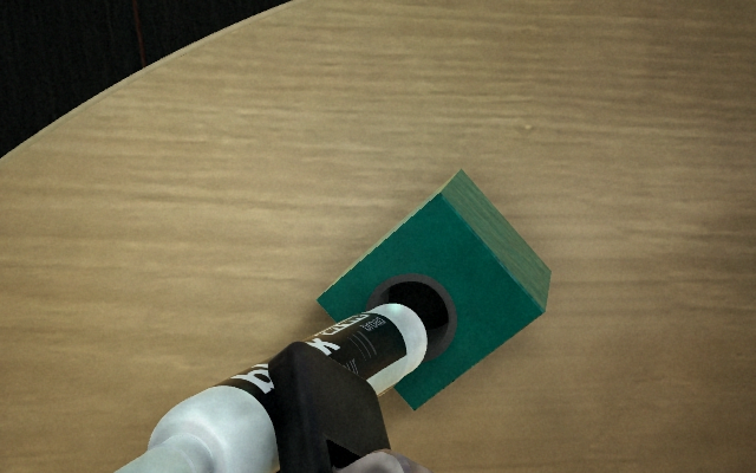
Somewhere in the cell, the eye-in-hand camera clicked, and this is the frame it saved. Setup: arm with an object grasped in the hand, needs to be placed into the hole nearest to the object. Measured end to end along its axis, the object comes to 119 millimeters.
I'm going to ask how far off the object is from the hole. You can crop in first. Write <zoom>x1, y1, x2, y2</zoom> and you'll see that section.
<zoom>330, 210, 560, 440</zoom>
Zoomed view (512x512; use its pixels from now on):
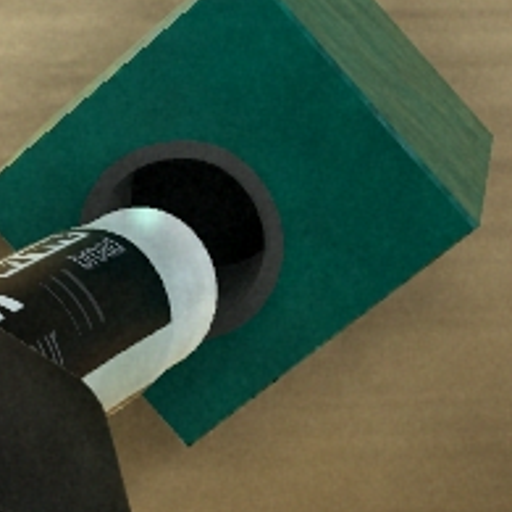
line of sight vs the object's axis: 21 degrees
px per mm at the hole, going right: 8.6
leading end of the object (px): (138, 286)
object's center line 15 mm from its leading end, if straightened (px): (105, 338)
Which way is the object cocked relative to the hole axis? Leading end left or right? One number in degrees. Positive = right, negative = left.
6
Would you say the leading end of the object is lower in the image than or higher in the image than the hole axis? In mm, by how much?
2.2 mm lower
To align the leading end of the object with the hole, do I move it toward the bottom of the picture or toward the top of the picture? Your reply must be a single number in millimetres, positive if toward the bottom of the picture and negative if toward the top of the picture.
-2.2
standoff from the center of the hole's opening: 9.8 mm
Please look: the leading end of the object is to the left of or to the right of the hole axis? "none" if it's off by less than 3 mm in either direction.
none
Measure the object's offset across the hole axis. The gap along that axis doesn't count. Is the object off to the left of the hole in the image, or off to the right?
It's off to the left.
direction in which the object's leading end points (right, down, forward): [0.33, -0.07, 0.94]
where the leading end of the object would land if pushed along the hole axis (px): (157, 256)
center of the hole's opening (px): (176, 239)
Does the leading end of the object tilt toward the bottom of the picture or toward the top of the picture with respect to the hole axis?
down
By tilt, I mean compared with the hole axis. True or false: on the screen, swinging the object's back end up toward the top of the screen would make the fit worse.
True
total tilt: 11 degrees
